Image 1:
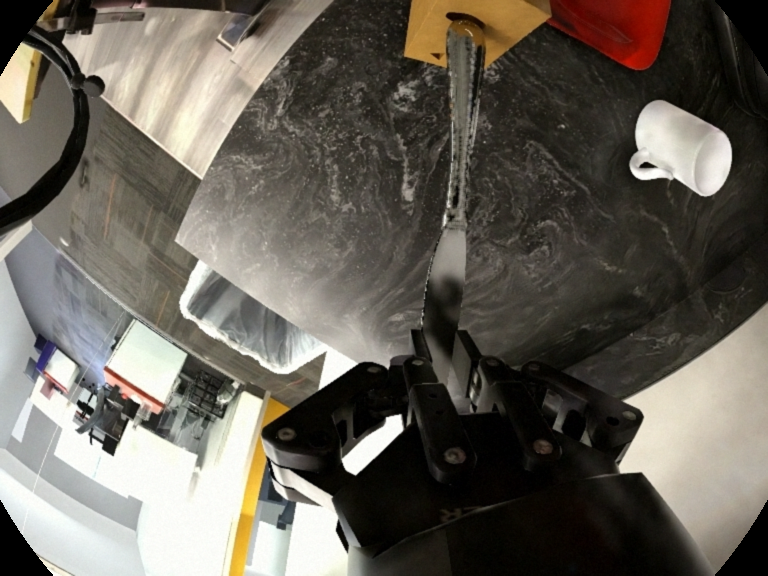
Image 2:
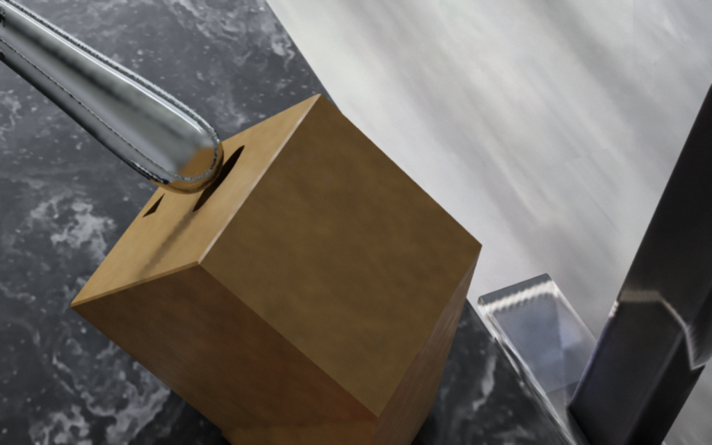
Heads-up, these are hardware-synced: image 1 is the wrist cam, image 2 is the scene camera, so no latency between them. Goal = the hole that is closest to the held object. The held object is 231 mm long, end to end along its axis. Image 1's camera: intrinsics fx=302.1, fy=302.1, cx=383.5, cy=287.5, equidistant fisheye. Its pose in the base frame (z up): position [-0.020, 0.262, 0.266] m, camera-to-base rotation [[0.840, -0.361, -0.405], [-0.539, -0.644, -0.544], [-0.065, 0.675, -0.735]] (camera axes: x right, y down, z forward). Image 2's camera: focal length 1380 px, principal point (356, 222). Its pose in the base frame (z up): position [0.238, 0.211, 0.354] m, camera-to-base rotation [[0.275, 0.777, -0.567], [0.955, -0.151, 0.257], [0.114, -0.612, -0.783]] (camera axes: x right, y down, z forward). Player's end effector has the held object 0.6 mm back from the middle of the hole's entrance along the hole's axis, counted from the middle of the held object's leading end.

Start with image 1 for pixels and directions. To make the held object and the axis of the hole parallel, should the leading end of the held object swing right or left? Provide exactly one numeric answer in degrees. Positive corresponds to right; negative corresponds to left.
1
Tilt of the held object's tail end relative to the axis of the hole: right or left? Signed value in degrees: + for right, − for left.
1
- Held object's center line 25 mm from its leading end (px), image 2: (134, 119)
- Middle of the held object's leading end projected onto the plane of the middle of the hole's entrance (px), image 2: (218, 178)
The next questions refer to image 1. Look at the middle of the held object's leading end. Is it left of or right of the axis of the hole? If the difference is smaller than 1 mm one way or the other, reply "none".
none
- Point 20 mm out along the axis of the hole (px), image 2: (159, 125)
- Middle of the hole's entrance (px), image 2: (218, 178)
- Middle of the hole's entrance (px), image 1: (466, 20)
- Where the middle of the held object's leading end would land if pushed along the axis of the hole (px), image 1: (466, 20)
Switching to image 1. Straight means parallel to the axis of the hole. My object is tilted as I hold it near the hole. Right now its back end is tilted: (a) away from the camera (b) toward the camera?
a
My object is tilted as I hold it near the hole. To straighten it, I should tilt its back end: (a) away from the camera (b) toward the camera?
b
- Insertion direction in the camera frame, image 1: [0.12, -0.98, -0.17]
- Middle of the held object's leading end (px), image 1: (466, 21)
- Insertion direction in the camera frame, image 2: [0.71, 0.64, 0.30]
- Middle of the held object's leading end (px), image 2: (217, 176)
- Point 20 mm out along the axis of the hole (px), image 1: (465, 46)
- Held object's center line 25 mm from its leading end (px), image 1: (466, 57)
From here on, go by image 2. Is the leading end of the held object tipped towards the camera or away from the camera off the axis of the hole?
Towards
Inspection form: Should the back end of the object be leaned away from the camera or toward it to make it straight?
The back end should be leaned 4° toward the camera.
